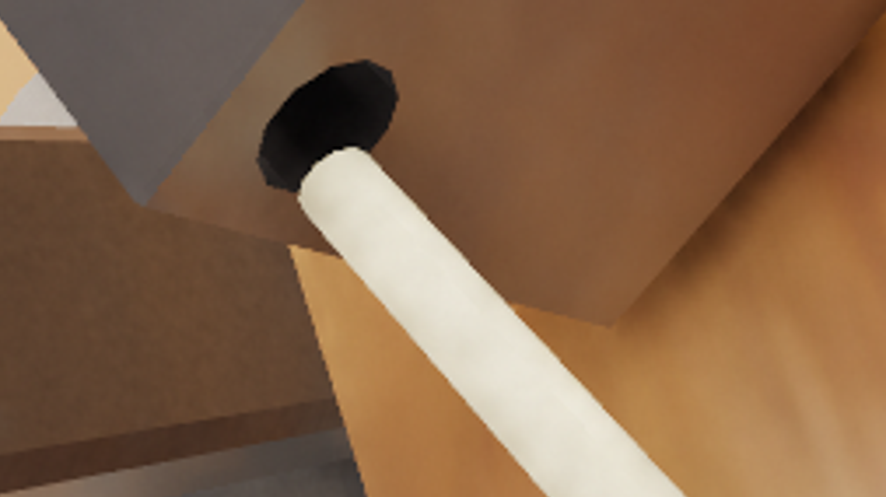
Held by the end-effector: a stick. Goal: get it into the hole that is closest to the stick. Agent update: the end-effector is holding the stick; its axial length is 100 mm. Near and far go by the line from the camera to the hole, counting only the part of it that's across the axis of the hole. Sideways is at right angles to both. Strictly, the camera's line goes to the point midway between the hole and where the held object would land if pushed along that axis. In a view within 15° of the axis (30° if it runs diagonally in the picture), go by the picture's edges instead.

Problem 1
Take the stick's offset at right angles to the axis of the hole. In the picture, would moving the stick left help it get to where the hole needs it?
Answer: No
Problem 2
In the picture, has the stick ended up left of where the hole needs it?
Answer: Yes
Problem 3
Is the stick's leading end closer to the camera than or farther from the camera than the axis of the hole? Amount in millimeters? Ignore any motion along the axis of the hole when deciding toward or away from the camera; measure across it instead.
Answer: Farther, 2 mm
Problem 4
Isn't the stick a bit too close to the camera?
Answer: No
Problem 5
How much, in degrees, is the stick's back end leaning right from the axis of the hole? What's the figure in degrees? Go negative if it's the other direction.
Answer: 1
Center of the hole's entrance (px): (329, 127)
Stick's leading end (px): (334, 181)
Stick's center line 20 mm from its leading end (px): (558, 431)
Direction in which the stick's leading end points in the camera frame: [-0.60, -0.59, 0.54]
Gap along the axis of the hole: 1 mm
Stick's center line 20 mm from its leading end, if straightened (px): (556, 436)
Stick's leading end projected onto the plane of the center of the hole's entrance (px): (321, 166)
